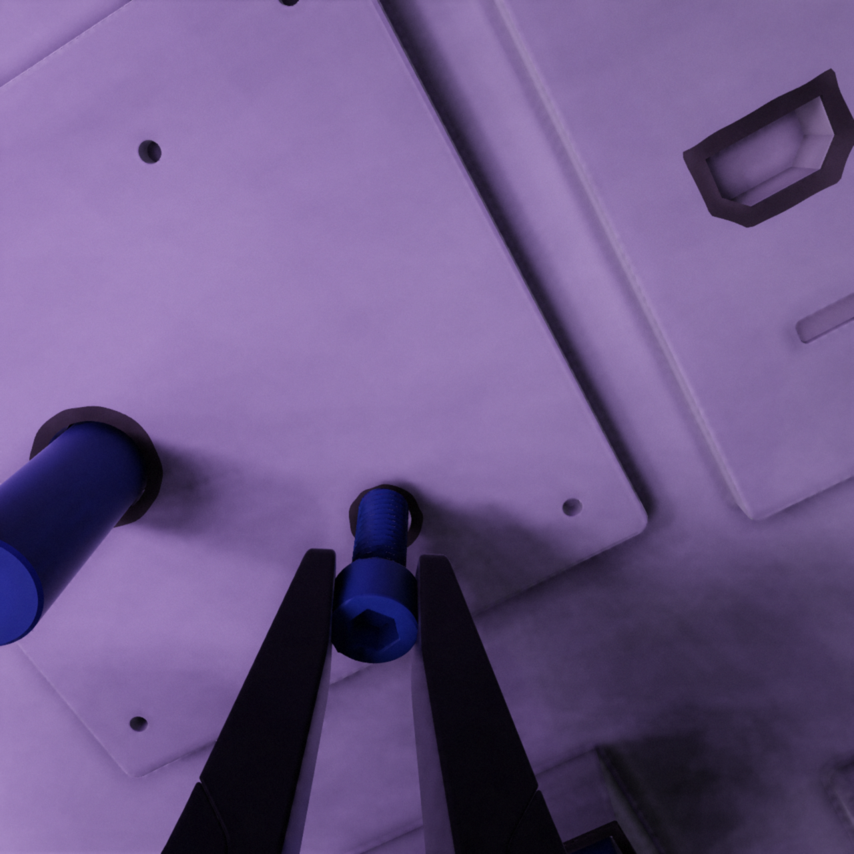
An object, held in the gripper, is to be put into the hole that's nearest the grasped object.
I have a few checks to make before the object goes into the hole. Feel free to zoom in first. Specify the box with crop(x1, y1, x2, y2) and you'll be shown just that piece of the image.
crop(270, 430, 500, 660)
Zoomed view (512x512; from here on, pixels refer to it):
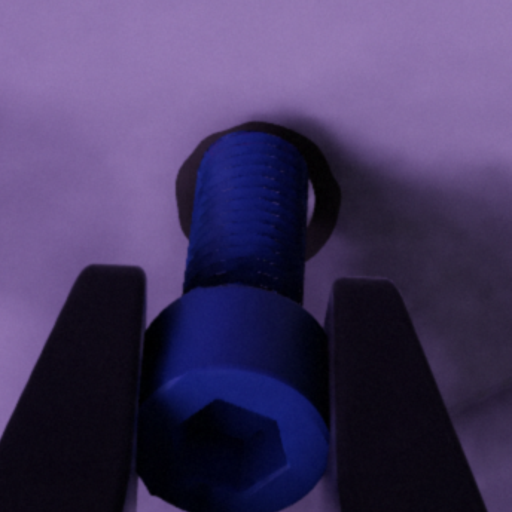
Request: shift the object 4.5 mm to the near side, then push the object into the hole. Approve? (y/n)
No. That move goes the wrong way. Tilt the object's rear end 11° to the near side, pivoting on its leading end. Move the object 4.5 mm to the far side. Then slide it straight in.
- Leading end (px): (253, 170)
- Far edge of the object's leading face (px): (249, 215)
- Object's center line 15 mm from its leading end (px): (241, 300)
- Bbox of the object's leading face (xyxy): [198, 124, 308, 215]
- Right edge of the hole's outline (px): (315, 205)
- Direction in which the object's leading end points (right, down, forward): [0.01, -0.50, 0.87]
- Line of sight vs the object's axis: 36°
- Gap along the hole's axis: 4.4 mm
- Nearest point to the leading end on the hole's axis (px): (254, 226)
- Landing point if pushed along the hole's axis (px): (256, 146)
